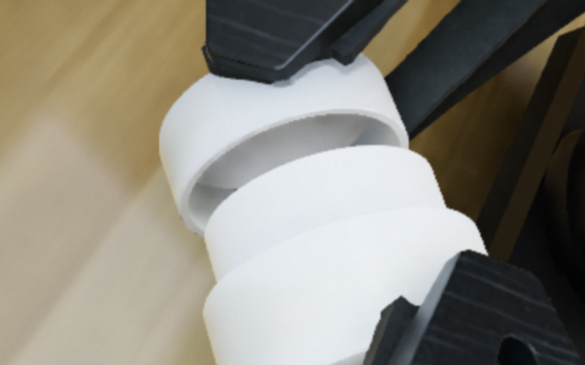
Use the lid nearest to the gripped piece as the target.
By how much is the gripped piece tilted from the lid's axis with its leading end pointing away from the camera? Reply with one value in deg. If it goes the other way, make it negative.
-1.5
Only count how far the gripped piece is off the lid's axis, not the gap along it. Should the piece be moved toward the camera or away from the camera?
away from the camera
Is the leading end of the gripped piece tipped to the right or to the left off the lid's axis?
Right
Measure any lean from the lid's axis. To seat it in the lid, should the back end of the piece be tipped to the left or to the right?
right
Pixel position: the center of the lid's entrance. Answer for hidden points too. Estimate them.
(296, 181)
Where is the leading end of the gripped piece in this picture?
(320, 211)
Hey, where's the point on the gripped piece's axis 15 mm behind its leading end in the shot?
(357, 322)
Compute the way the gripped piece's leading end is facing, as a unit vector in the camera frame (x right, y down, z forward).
[-0.31, -0.90, 0.31]
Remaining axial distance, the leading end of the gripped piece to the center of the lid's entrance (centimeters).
1.27 cm
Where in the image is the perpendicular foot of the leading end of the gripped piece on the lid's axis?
(326, 260)
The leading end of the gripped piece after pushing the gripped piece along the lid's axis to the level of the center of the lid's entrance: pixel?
(288, 126)
